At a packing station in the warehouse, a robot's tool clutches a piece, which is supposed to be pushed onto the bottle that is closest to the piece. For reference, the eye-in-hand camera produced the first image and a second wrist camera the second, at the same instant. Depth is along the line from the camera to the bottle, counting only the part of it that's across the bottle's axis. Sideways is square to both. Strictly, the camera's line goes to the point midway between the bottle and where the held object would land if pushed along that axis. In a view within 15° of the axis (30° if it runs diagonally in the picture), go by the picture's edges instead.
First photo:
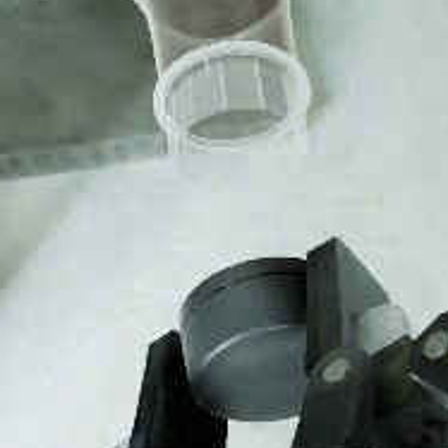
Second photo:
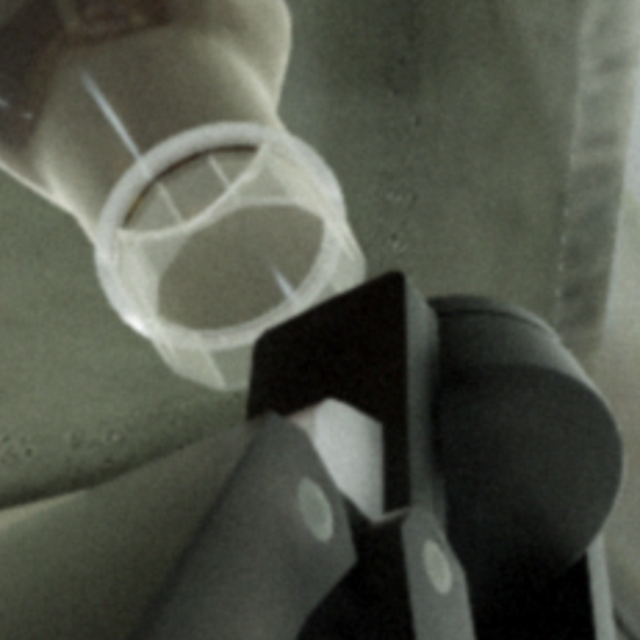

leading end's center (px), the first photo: (263, 311)
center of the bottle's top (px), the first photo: (239, 152)
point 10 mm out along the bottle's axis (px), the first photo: (244, 186)
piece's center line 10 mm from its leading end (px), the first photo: (271, 348)
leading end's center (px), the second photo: (432, 422)
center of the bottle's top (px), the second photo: (259, 297)
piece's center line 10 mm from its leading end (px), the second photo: (457, 468)
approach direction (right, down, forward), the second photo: [-0.44, -0.56, 0.71]
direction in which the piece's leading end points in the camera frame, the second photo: [-0.34, -0.53, 0.78]
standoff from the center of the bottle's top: 36.6 mm
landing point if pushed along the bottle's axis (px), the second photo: (331, 279)
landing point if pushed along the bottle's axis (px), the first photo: (244, 180)

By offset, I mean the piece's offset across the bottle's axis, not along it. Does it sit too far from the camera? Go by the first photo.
Yes.

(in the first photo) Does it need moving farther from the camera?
No.

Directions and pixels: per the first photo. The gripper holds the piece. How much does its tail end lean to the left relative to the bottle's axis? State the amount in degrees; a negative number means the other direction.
-3.5

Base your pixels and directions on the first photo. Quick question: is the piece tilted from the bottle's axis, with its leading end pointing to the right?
no

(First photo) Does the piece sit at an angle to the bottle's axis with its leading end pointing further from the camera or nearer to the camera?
further

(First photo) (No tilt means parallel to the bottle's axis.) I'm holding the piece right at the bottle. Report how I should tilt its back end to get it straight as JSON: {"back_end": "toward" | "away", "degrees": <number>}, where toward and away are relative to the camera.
{"back_end": "away", "degrees": 6.2}

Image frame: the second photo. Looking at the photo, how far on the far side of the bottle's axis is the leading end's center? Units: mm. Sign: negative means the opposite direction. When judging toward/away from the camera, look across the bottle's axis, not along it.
4.4

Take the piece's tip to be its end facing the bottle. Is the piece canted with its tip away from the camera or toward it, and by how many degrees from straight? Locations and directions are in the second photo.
Tip away from the camera, 5.8°

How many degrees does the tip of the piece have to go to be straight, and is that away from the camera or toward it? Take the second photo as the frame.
5.8°, toward the camera
